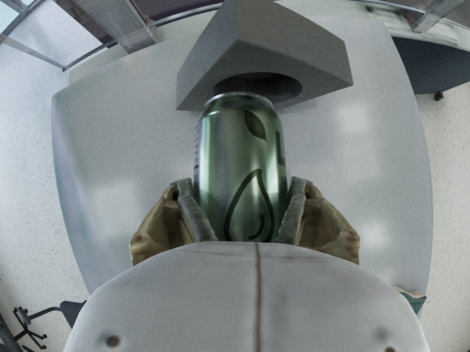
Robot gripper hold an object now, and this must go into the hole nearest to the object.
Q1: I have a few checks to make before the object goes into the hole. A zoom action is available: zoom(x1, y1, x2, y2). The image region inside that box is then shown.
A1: zoom(60, 10, 350, 300)
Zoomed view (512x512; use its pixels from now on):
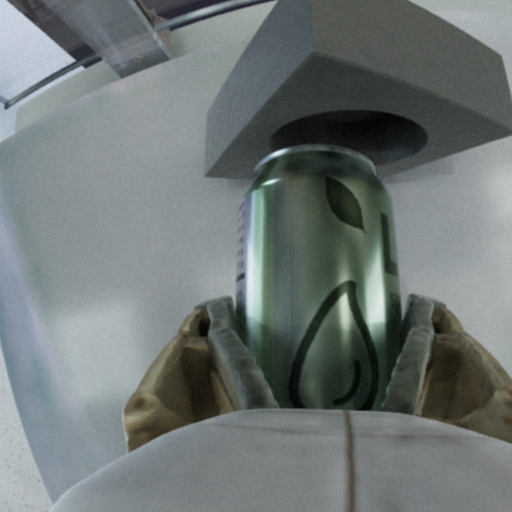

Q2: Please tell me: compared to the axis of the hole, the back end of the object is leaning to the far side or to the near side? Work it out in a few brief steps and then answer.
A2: If it were straight, the object would be seen about 73° from end-on
It's seen about 63° from end-on
Its back end leans 73 - 63 = 10° to the near side, so its leading end points to the far side
Final answer: near side

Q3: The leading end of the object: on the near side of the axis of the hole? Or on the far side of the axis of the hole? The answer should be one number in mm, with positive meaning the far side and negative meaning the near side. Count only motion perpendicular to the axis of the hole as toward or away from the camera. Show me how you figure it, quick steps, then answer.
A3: Leading end at (314, 175), hole at (348, 144)
Gap along the axis ≈ 14.6 mm
Pushed straight in, it lands at (313, 144)
Its miss has a component of 1.3 px to the near side
Scale that way ≈ 0.79 px/mm
Offset = 1.3 / 0.79 = 1.6 mm
Final answer: -1.6

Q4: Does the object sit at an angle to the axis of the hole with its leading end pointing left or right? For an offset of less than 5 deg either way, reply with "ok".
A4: ok
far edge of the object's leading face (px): (317, 199)
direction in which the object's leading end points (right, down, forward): [-0.02, -0.99, 0.16]
